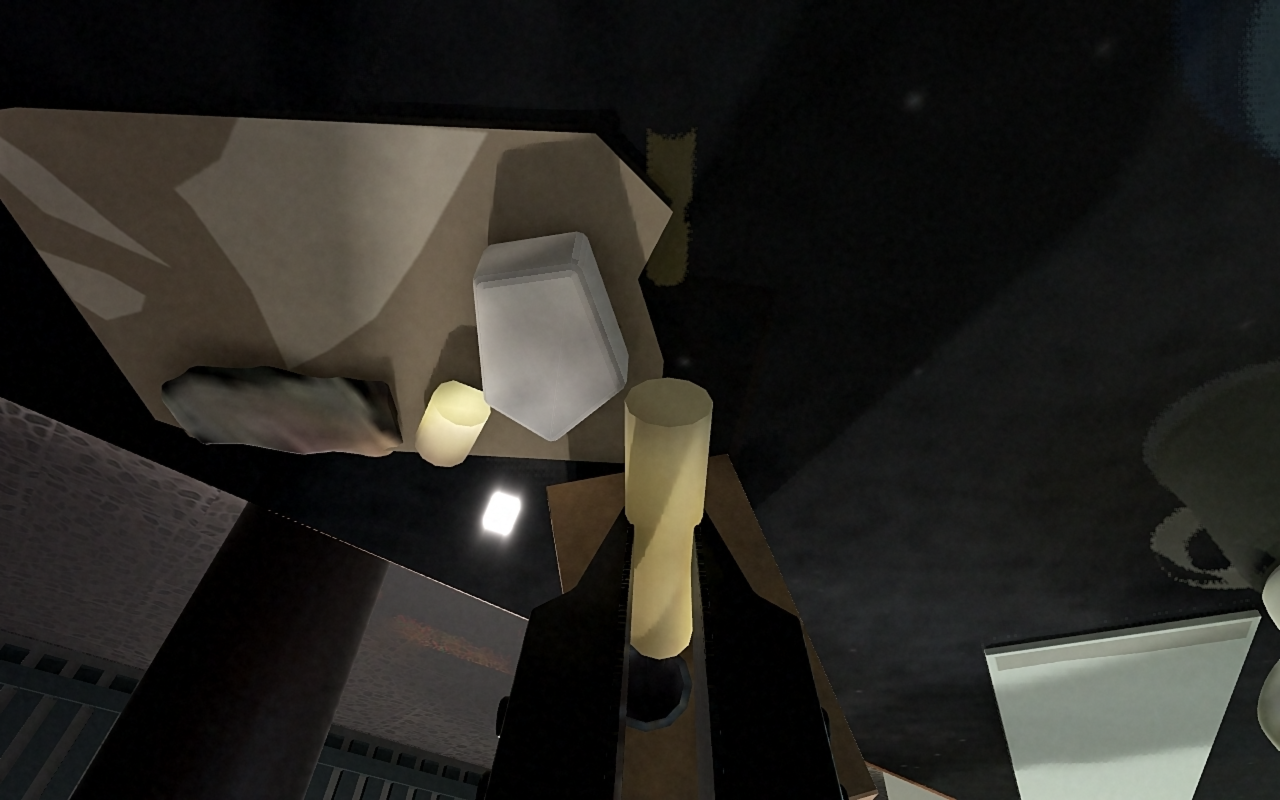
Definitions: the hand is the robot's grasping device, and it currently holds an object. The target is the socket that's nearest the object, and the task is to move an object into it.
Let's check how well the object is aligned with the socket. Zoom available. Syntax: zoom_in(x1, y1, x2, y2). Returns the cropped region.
zoom_in(490, 460, 820, 790)
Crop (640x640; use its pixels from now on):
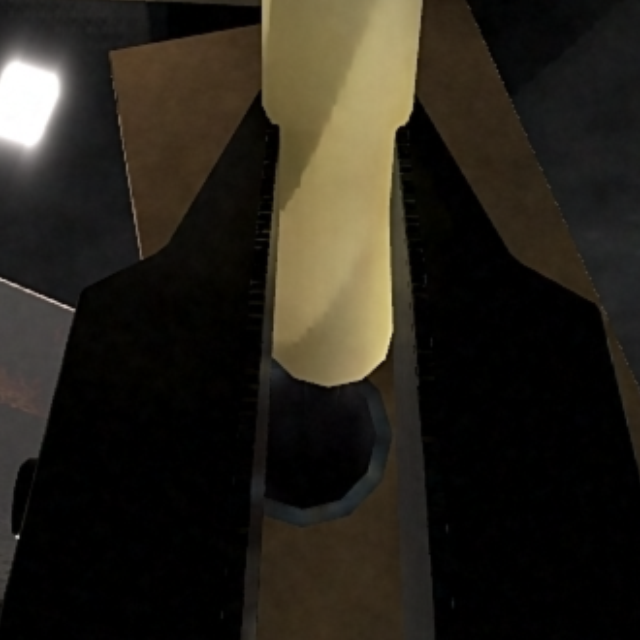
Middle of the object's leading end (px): (328, 328)
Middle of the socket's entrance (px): (304, 432)
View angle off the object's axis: 36 degrees
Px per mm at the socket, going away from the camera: 8.6
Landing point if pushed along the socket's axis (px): (323, 408)
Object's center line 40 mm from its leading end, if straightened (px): (341, 112)

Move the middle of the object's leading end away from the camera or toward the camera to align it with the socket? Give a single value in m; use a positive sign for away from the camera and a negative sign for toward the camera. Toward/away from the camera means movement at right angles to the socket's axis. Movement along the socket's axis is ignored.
-0.003

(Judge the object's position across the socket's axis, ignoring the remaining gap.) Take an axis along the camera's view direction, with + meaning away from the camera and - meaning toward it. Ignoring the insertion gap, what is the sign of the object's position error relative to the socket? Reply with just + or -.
+

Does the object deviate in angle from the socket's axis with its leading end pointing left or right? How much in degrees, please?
Right, 1 degree

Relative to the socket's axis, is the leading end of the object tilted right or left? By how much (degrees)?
Right, 1 degree

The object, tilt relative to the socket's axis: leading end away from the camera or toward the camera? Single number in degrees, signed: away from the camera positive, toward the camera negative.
-10

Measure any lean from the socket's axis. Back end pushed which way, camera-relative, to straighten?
Toward the camera.

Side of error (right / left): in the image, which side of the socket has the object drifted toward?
Right

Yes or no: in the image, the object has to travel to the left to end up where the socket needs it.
Yes
